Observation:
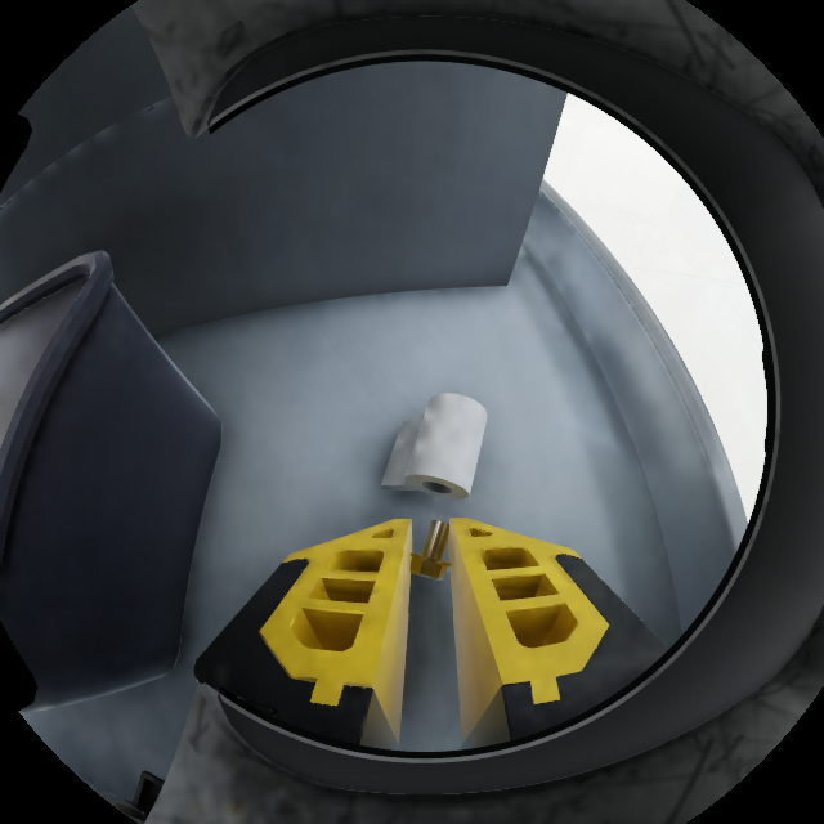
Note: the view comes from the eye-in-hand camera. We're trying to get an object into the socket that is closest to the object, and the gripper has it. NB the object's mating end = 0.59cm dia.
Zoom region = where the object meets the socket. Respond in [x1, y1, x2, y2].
[370, 450, 510, 590]
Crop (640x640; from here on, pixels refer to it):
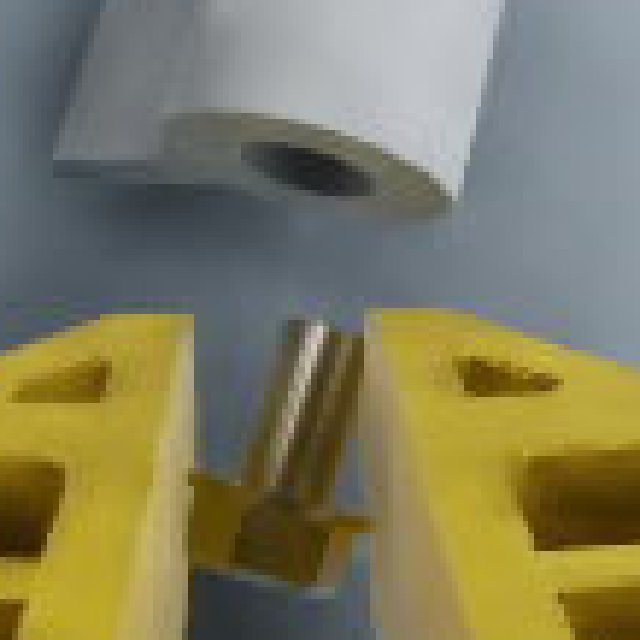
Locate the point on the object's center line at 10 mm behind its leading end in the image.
[286, 479]
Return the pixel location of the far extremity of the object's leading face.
[326, 335]
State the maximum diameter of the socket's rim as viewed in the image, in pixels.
144
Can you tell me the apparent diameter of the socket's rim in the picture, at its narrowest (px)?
40
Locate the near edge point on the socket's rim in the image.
[310, 149]
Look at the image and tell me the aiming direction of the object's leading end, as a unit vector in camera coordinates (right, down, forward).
[0.28, -0.88, 0.37]
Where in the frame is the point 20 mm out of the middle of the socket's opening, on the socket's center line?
[221, 465]
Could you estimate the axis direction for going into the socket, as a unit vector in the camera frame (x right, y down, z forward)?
[0.28, -0.84, 0.45]
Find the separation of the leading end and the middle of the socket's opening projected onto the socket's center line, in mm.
9.6
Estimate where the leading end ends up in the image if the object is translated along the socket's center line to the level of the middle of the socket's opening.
[365, 193]
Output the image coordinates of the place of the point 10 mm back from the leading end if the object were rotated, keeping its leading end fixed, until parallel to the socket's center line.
[286, 479]
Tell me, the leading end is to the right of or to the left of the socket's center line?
Right
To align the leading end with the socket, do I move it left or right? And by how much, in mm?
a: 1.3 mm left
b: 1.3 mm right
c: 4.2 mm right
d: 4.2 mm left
d
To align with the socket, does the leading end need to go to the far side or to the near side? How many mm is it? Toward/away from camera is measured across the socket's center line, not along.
1.7 mm to the near side
